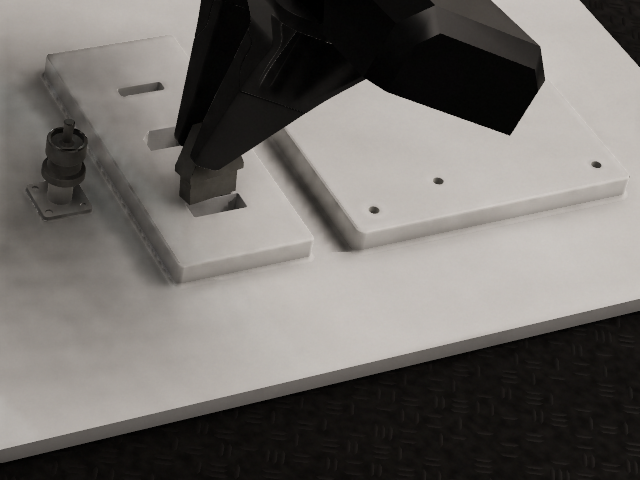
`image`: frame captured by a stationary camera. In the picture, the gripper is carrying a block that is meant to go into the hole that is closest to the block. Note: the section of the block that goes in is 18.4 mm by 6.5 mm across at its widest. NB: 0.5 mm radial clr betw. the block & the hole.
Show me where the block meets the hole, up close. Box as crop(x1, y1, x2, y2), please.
crop(110, 120, 270, 280)
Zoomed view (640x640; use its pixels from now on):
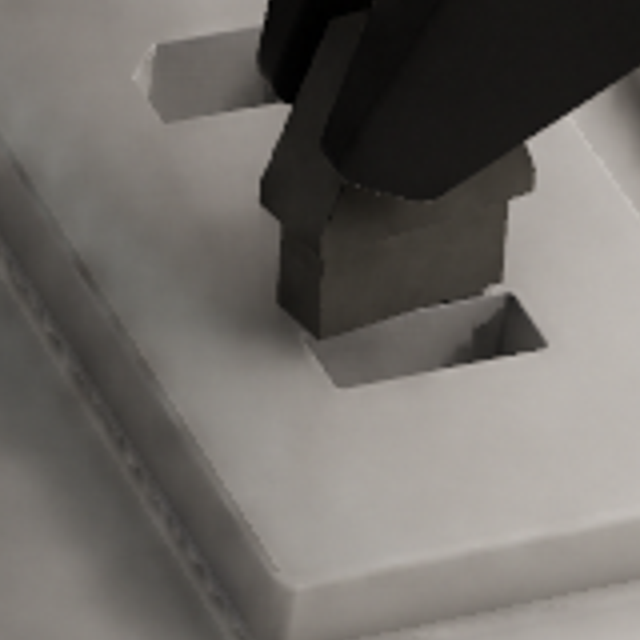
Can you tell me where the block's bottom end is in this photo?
(389, 292)
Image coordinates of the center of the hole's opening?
(425, 339)
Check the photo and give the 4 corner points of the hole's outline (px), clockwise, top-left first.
(300, 331), (511, 290), (550, 347), (337, 389)
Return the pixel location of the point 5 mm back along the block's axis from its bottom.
(393, 242)
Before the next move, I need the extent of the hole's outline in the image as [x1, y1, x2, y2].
[300, 290, 550, 389]
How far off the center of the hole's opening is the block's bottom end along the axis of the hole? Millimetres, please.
1 mm
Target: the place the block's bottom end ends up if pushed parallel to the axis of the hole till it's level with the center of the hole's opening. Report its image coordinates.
(388, 302)
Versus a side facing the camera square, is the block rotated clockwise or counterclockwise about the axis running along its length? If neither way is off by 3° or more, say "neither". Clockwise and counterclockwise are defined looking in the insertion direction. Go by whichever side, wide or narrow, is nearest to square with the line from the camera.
counterclockwise
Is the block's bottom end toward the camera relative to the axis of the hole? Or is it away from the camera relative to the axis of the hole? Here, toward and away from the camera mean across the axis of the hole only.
away
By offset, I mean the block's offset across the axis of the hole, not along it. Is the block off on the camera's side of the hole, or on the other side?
the other side
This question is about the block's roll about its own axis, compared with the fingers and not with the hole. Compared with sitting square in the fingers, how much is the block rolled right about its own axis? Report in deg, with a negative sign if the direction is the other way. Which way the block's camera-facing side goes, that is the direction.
9
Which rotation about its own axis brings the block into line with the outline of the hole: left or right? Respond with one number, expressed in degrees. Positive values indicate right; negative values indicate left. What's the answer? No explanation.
-8
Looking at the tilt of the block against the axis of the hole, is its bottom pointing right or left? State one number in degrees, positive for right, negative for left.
5
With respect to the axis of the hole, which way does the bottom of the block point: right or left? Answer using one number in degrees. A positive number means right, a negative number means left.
5
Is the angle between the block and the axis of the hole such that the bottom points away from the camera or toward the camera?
toward
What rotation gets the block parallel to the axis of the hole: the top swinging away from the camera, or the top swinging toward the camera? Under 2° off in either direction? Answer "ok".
toward
